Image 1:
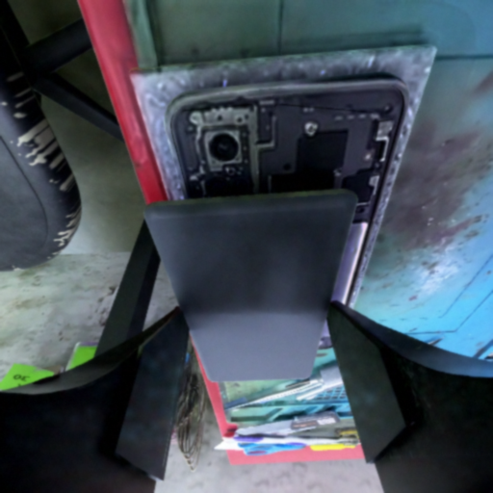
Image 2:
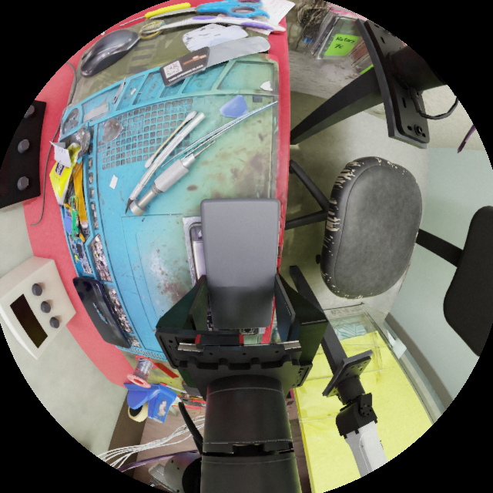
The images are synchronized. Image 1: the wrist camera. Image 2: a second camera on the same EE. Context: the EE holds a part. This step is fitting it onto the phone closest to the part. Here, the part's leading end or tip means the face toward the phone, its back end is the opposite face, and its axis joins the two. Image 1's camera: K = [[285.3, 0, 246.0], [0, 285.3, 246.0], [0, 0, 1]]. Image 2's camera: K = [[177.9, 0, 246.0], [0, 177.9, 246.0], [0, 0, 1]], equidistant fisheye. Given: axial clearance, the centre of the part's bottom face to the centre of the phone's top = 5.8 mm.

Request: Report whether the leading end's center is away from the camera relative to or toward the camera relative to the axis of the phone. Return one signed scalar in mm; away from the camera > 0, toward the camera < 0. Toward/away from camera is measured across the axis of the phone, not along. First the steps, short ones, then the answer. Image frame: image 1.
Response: Image 1: leading end at [255, 319], phone at [284, 297]
Image 2: leading end at [241, 275], phone at [227, 280]
Let g be the gap along the axis, d the offset away from image 1's camera, and s the offset to the right in image 1
s ≈ -15.9 mm
In image 1 it looks 9.2 mm out along the axis: 0.81 g + 0.58 d + 0.04 s = 9.2
In image 2 it looks -7.1 mm out along the axis: 0.54 g - 0.82 d + 0.18 s = -7.1
Solving: g = 5.7 mm, d = 8.9 mm
Final answer: 8.9
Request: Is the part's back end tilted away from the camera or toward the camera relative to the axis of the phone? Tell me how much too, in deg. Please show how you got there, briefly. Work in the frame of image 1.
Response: If it were straight, the part would be seen about 58° from end-on
It's seen about 59° from end-on
Its back end leans 59 - 58 = 1° away from the camera, so its leading end points toward the camera
Final answer: 1° away
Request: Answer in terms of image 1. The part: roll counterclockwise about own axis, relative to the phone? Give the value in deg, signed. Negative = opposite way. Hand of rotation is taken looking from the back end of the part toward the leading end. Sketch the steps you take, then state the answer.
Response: Across its leading end, its midline runs from [185, 322] to [326, 316]
Matched to the phone, that would run from [186, 323] to [326, 315]
So it's rolled about 1° clockwise
Final answer: -1
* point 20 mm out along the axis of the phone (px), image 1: [290, 333]
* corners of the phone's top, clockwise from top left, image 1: [203, 235], [370, 222], [337, 337], [229, 344]
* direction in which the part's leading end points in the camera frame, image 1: [-0.02, -0.71, 0.71]
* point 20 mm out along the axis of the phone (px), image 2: [225, 291]
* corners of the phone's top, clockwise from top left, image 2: [191, 242], [258, 240], [257, 310], [203, 311]
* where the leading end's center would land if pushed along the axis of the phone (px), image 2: [241, 272]
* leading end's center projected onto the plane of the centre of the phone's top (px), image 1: [255, 310]
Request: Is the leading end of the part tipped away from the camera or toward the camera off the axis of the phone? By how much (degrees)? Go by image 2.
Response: 1° away
